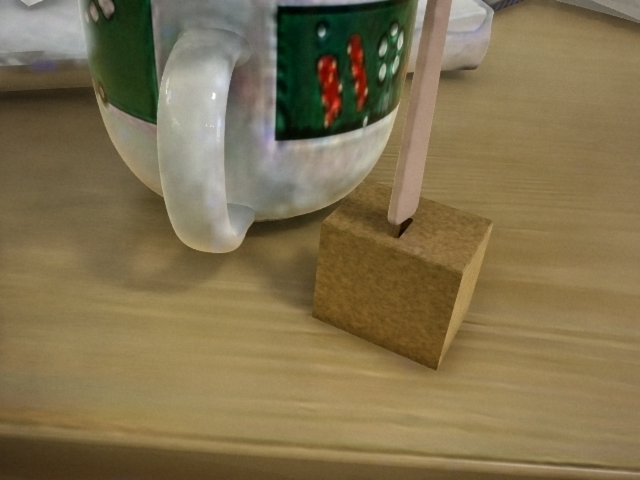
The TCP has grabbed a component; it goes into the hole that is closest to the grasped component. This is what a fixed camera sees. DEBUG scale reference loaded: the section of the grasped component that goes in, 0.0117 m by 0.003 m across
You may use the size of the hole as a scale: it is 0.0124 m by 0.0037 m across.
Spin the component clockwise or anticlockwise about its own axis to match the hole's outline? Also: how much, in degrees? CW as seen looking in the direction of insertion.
anticlockwise, 12 deg
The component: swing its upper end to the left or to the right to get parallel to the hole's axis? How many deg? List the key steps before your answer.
Leading end at (401,219)
50 mm back along its center line: (432,39)
If it were straight, that would be at (435,38)
The difference has a component of 2.7 px to the left
At about 4.34 px/mm, that's 2.7 / 4.34 = 0.6 mm
Its upper end leans asin(0.6 / 50) = 1° that way, so its leading end points to the right
Answer: right, 1 deg
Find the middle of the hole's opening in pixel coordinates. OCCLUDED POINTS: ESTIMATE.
(400,226)
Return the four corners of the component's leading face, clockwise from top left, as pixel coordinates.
(386,224), (407,209), (416,213), (395,228)
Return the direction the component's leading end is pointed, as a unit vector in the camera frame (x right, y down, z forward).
[-0.07, 0.81, 0.58]
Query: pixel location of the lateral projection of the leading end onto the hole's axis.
(402,219)
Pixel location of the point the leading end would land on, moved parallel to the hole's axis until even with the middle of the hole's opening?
(400,226)
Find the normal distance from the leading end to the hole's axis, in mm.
0.1 mm
